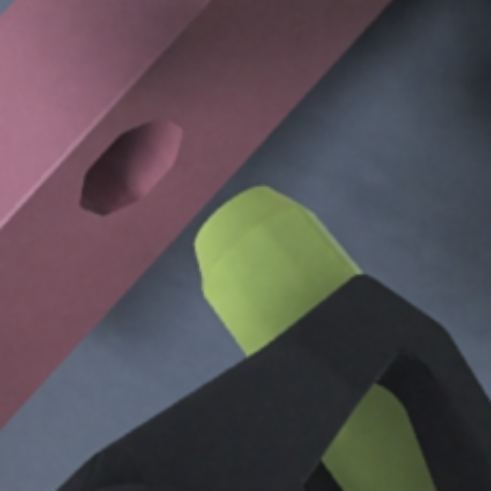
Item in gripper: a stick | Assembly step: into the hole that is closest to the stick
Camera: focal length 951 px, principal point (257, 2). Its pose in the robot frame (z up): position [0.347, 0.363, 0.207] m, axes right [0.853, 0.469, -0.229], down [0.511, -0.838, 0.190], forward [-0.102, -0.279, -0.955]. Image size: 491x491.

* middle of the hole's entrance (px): (132, 167)
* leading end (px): (232, 217)
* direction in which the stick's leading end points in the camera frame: [-0.59, -0.64, 0.49]
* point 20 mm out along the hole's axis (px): (211, 255)
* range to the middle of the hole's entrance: 15.4 cm
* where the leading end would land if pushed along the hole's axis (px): (150, 130)
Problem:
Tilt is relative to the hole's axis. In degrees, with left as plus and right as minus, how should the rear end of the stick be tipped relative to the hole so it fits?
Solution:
-5°
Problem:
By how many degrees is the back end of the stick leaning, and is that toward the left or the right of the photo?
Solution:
5°, toward the left.
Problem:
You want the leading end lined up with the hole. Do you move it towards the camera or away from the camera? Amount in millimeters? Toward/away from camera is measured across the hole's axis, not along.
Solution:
5 mm away
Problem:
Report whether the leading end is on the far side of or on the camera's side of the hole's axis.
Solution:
camera's side
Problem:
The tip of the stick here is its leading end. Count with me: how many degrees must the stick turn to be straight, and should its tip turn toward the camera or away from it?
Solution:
3 degrees, away from the camera.
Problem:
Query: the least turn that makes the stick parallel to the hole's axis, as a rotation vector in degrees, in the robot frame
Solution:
[-3, 0, 5]
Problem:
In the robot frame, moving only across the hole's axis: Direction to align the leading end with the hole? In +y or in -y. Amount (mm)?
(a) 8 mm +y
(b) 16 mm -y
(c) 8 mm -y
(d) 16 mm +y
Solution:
c
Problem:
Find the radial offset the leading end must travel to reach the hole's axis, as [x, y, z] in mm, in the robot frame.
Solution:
[0.2, -7.5, -0.7]
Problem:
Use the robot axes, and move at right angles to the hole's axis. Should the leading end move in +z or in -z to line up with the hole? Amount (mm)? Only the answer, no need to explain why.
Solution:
1 mm -z
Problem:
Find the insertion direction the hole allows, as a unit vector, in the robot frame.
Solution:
[-0.89, 0.02, -0.45]
